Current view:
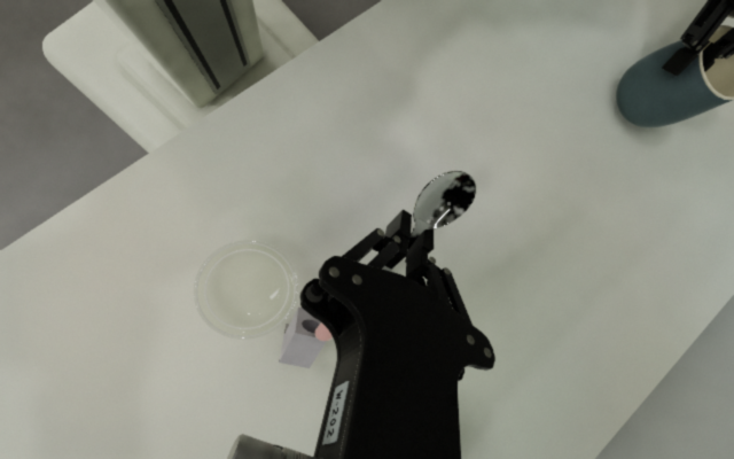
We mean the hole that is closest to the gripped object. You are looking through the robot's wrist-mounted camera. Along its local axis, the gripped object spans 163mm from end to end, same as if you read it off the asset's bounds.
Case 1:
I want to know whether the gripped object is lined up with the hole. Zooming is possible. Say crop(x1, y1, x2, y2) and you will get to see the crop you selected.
crop(250, 280, 370, 400)
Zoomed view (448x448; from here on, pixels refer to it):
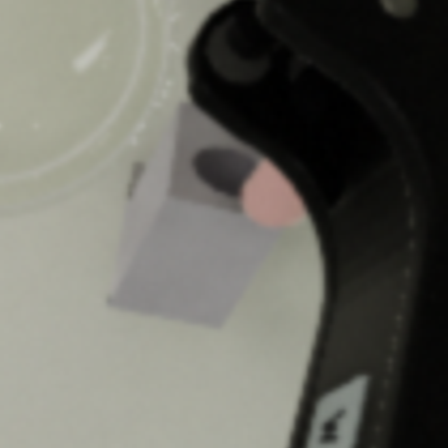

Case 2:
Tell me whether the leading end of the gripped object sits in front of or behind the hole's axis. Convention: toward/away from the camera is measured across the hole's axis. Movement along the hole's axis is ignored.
In front

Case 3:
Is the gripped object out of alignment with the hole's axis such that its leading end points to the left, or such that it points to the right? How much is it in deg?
8° left

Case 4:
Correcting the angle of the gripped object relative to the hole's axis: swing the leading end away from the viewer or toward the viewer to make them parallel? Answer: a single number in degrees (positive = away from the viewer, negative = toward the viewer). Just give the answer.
-2

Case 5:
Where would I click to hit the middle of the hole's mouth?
(230, 171)

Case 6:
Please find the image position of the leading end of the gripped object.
(261, 214)

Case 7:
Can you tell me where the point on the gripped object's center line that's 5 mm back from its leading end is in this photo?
(272, 202)

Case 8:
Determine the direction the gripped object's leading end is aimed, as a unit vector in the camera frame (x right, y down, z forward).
[-0.53, 0.67, 0.52]

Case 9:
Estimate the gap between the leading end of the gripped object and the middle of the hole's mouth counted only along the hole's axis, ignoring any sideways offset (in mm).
1.7

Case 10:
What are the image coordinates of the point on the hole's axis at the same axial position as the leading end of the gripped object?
(233, 167)

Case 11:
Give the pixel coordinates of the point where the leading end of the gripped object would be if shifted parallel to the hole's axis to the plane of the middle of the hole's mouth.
(258, 219)
